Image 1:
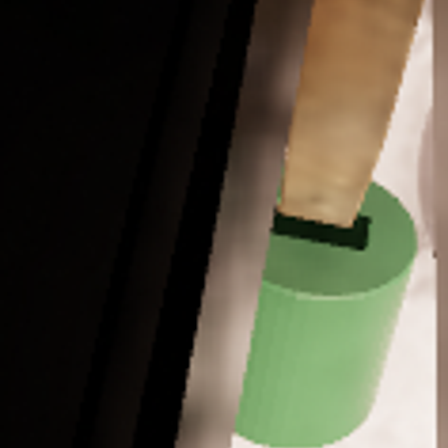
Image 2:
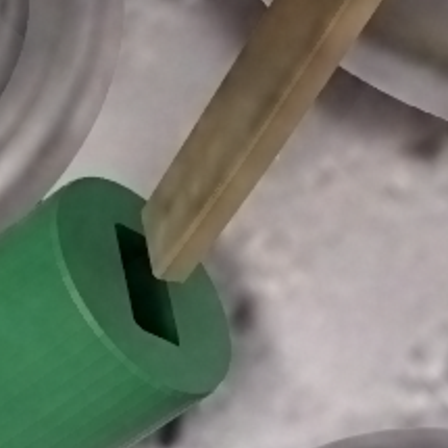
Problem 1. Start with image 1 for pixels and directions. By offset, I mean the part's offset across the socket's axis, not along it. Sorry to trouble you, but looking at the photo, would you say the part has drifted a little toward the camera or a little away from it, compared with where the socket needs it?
toward
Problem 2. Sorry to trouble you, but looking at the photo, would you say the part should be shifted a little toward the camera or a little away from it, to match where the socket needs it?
away
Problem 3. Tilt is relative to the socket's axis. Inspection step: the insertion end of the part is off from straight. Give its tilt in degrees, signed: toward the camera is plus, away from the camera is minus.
-23°
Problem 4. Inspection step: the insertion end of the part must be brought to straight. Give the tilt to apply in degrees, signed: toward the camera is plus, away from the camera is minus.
23°
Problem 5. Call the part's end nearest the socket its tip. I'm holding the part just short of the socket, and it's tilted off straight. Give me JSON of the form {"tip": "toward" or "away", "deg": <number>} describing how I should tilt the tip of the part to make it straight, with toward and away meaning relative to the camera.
{"tip": "toward", "deg": 23}
